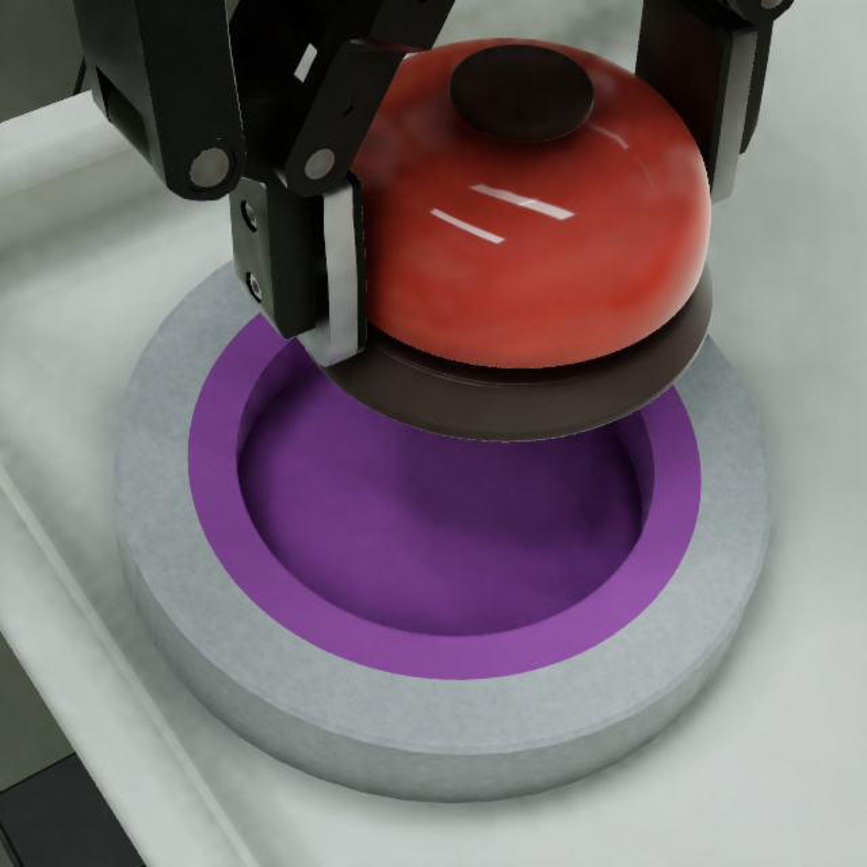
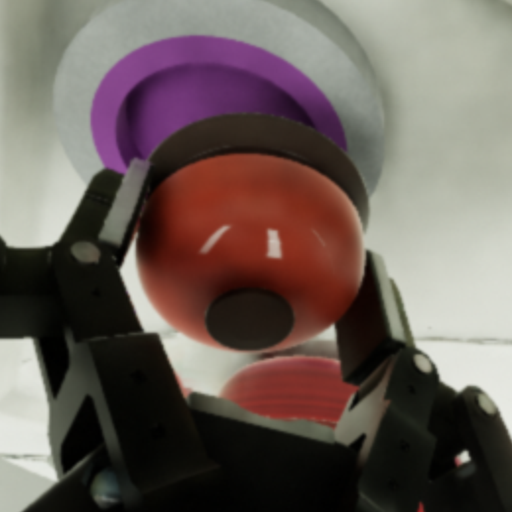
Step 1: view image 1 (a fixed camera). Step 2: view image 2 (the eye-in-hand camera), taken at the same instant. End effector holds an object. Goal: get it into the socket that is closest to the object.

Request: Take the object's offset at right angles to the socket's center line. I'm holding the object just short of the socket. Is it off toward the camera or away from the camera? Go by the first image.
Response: It's off away from the camera.
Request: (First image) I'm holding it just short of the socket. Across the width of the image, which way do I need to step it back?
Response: To the left.
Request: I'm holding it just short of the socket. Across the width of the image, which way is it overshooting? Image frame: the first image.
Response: To the right.
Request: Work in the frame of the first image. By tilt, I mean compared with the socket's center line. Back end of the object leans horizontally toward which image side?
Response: Left
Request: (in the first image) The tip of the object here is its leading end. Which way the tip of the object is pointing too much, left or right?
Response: It points too much to the right.
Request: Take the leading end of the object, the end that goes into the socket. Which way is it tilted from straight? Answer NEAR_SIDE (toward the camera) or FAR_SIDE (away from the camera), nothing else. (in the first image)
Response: NEAR_SIDE
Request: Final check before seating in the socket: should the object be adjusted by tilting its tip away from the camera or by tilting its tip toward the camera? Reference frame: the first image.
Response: It should be adjusted by tilting its tip 7° away from the camera.
